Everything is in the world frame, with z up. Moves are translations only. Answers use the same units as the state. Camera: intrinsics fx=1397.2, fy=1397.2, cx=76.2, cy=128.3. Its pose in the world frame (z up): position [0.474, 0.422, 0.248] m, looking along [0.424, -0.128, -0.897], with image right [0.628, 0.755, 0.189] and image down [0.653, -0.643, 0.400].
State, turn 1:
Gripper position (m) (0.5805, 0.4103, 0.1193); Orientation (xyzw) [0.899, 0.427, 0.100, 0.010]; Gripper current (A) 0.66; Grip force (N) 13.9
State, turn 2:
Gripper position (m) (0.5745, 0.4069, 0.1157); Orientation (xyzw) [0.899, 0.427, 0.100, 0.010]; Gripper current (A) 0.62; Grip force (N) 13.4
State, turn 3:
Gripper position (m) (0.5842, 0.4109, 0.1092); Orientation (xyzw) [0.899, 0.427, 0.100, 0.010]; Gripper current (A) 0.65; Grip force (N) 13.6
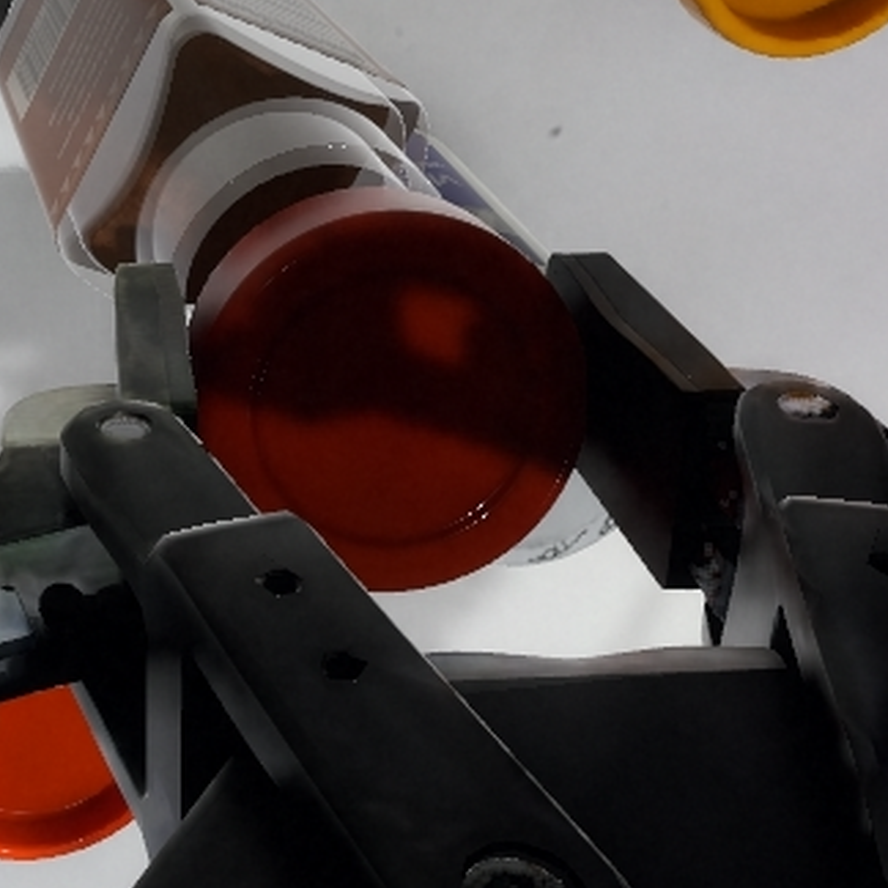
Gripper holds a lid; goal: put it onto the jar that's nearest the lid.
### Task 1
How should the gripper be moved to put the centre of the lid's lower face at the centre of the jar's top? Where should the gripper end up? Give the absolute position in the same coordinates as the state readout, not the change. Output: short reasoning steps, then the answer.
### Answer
Now at (0.5842, 0.4109, 0.1092)
Move by (-0.0065, 0.0012, -0.0104)
x: 0.5842 - 0.0065 = 0.5777
y: 0.4109 + 0.0012 = 0.4121
z: 0.1092 - 0.0104 = 0.0988
Final answer: (0.5777, 0.4121, 0.0988)
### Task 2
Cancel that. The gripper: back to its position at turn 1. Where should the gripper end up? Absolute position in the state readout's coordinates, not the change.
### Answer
(0.5805, 0.4103, 0.1193)
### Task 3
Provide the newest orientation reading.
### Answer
[0.899, 0.427, 0.100, 0.010]
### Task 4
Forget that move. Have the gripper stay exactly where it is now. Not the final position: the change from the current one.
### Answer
(0.0000, 0.0000, 0.0000)
